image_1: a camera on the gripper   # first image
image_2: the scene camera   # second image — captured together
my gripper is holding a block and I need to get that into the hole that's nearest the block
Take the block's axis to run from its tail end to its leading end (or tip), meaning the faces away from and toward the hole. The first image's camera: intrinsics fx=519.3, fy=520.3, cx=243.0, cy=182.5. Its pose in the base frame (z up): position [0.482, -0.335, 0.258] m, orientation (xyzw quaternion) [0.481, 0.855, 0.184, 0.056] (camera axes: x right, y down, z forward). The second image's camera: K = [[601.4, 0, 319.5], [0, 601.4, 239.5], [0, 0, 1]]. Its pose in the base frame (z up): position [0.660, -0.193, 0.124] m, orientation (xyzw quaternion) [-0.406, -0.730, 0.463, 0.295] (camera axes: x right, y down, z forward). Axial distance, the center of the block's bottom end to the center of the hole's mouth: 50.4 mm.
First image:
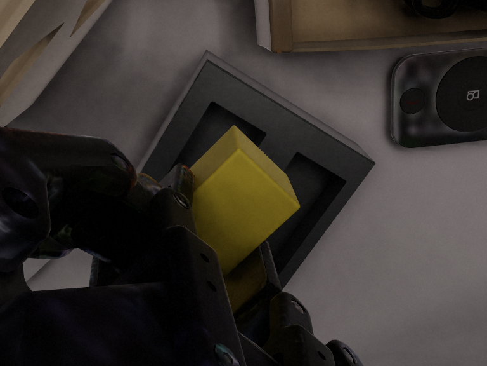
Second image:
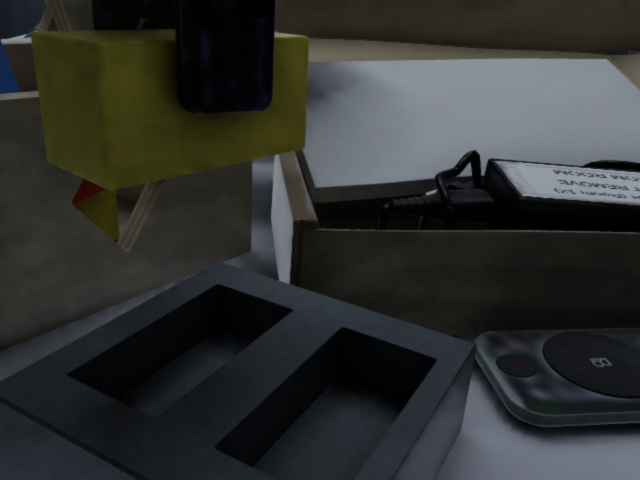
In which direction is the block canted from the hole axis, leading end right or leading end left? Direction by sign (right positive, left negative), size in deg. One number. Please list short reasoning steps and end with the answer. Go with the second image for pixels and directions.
Leading end at (186, 155)
10 mm back along its center line: (184, 115)
If it were straight, that would be at (184, 115)
The difference has a component of 0.3 px left
At about 4.19 px/mm, that's 0.3 / 4.19 = 0.1 mm
Its tail end leans asin(0.1 / 10) = 1° that way, so its leading end points right
Answer: 1
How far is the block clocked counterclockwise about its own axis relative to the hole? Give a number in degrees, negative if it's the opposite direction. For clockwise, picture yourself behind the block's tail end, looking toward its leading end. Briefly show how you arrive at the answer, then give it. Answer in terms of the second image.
Across its leading end, its midline runs from (75, 176) to (271, 139)
Matched to the hole, that would run from (93, 182) to (253, 135)
So it's rolled about 13° clockwise
Answer: -13
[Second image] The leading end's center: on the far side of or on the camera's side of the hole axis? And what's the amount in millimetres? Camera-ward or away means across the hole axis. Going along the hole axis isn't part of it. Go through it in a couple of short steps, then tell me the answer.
The second image: leading end at (186, 155), hole at (191, 338)
The first image: leading end at (205, 204), hole at (206, 171)
Let g be the gap along the axis, d the offset away from the second image's camera, and s the offset to the right in the second image
s ≈ 0.2 mm
In the second image it looks 45.5 mm out along the axis: 0.84 g + 0.54 d = 45.5
In the first image it looks 12.3 mm out along the axis: 0.35 g - 0.93 d - 0.15 s = 12.3
Solving: g = 50.5 mm, d = 5.7 mm
Answer: Far side, 5.7 mm
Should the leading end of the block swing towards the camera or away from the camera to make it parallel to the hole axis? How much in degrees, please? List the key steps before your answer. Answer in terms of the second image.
Leading end at (186, 155)
10 mm back along its center line: (184, 115)
If it were straight, that would be at (184, 115)
The difference has a component of 0.1 px away from the camera
At about 0.87 px/mm, that's 0.1 / 0.87 = 0.1 mm
Its tail end leans asin(0.1 / 10) = 1° that way, so its leading end points towards the camera
Answer: Away, 1°
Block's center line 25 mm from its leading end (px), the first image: (205, 234)
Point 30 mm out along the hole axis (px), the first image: (207, 196)
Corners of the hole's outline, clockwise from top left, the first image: (211, 100), (267, 133), (200, 234), (147, 207)
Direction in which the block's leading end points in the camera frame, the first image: [-0.07, -0.36, 0.93]
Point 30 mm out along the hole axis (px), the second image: (188, 239)
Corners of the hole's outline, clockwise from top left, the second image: (65, 374), (217, 283), (294, 309), (154, 418)
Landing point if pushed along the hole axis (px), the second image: (192, 328)
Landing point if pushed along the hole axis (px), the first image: (204, 159)
